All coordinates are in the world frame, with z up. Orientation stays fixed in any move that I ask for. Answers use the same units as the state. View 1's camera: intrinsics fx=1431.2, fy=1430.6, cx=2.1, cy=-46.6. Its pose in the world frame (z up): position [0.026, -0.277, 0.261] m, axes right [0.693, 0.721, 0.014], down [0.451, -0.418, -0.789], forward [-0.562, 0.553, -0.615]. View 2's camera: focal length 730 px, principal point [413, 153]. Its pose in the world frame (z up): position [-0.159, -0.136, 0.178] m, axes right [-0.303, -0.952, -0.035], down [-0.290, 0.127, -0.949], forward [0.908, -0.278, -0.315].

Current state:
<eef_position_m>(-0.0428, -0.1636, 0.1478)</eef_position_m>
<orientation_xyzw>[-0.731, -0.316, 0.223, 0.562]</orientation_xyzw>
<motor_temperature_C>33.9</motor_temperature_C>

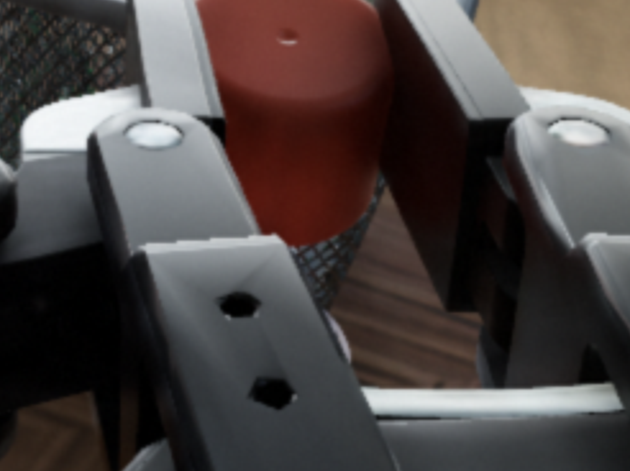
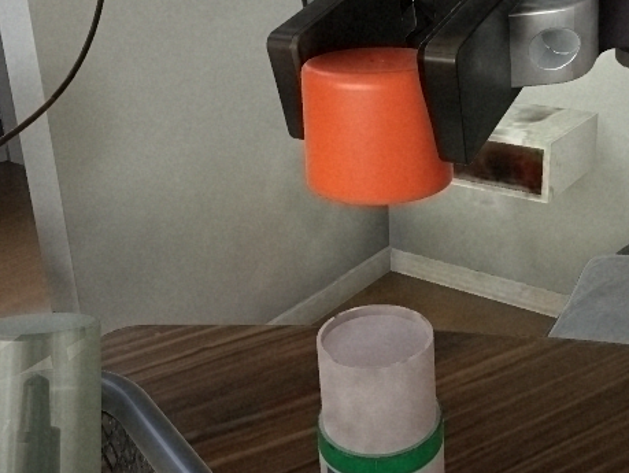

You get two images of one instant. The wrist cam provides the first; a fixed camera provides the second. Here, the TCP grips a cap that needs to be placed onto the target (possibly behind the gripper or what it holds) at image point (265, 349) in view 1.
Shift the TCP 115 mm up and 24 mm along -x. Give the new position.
(-0.0668, -0.1636, 0.2628)
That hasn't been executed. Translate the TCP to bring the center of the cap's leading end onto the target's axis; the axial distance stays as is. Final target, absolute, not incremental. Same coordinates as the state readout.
(-0.0389, -0.1618, 0.1478)
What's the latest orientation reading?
[-0.731, -0.316, 0.223, 0.562]
